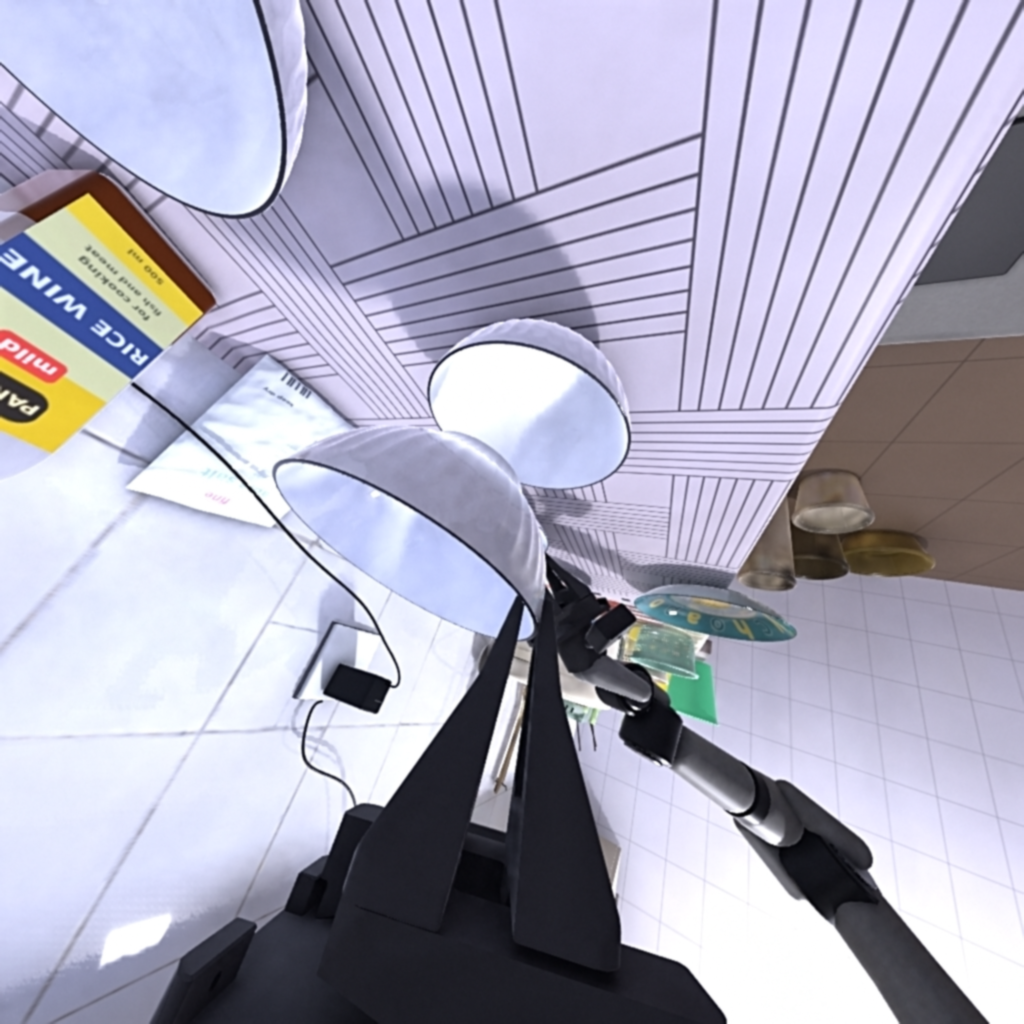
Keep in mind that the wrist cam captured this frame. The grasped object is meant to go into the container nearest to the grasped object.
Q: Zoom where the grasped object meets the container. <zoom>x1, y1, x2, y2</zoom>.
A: <zoom>220, 90, 810, 680</zoom>
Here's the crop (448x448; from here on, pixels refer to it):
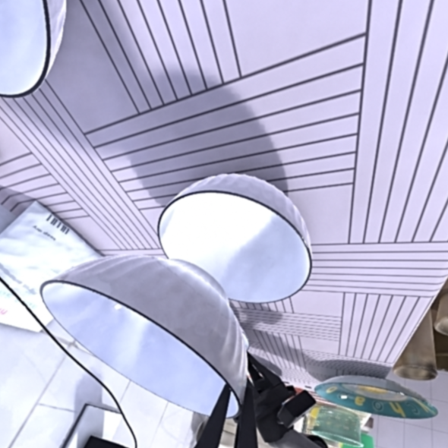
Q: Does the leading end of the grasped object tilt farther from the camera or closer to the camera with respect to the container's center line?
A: farther
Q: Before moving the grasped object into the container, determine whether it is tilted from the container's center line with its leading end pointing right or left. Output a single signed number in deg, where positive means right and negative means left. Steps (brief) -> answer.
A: Leading end at [191, 293]
50 mm back along its center line: [146, 355]
If it were straight, that would be at [160, 365]
The difference has a component of 15.5 px left
At about 1.82 px/mm, that's 15.5 / 1.82 = 8.5 mm
Its tail end leans asin(8.5 / 50) = 10° that way, so its leading end points right
Final answer: 10
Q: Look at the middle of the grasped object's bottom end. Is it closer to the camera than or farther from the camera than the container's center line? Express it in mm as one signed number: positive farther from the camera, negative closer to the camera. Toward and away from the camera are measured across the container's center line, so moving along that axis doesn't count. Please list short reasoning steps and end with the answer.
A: Leading end at [191, 293], container at [230, 261]
Gap along the axis ≈ 40.8 mm
Pushed straight in, it lands at [211, 246]
Its miss has a component of 6.4 px closer to the camera
Scale that way ≈ 0.85 px/mm
Offset = 6.4 / 0.85 = 7.5 mm
Final answer: -7.5
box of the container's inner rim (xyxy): [159, 194, 309, 302]
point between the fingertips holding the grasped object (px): [238, 387]
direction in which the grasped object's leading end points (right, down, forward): [0.43, -0.74, 0.52]
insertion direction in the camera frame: [0.31, -0.87, 0.39]
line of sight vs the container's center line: 54°
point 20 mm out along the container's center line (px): [222, 282]
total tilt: 12°
